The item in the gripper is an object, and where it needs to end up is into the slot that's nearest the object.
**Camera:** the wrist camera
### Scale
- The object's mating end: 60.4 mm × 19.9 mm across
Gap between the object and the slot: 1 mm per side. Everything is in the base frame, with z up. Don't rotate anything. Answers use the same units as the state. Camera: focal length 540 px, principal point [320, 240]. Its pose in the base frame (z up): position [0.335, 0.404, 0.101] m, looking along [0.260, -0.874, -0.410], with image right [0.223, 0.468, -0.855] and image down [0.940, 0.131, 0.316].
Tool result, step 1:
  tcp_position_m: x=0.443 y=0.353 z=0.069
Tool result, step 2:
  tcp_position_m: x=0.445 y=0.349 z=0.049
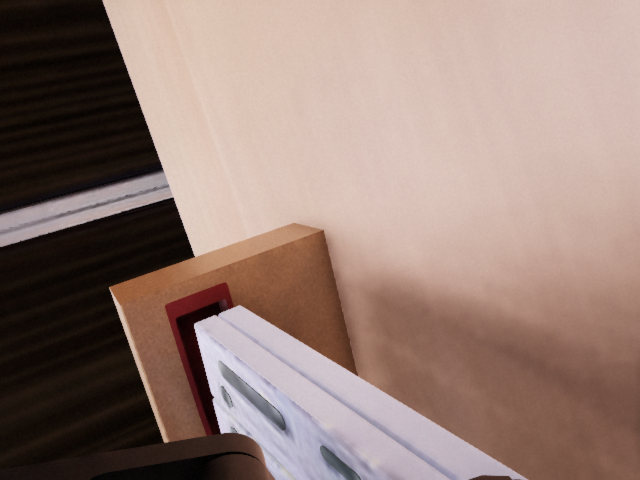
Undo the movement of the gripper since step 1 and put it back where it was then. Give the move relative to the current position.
x=-0.002 y=0.004 z=0.020
